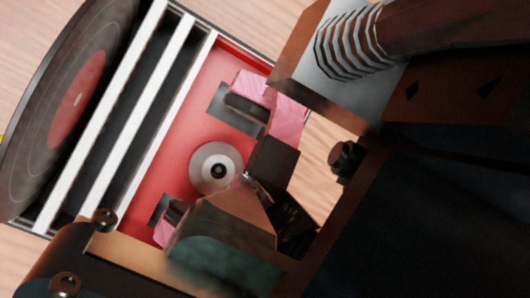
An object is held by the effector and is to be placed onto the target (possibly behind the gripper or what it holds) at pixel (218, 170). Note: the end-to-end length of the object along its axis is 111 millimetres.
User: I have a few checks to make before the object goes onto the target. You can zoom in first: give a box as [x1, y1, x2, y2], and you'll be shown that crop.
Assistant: [90, 28, 360, 298]
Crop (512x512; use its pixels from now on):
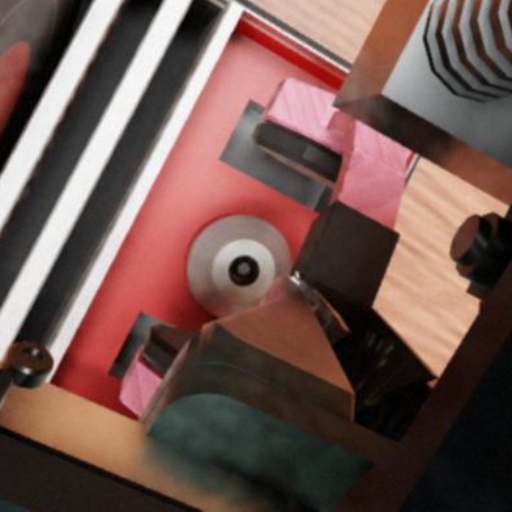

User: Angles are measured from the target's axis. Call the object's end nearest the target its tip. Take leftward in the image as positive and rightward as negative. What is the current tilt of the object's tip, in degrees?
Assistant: -6°

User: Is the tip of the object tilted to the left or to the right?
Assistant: The tip is tilted to the right.

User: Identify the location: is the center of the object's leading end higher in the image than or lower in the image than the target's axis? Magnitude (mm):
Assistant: higher, 6 mm

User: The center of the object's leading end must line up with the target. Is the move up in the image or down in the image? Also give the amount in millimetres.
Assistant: down, 6 mm
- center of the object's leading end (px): [257, 256]
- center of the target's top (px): [244, 270]
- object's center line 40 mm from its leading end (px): [272, 275]
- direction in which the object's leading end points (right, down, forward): [-0.20, -0.10, 0.97]

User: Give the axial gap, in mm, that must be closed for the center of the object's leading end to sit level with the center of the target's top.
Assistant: Unclear from nearly end-on: about 4 to 33 mm. A look from the side would help.
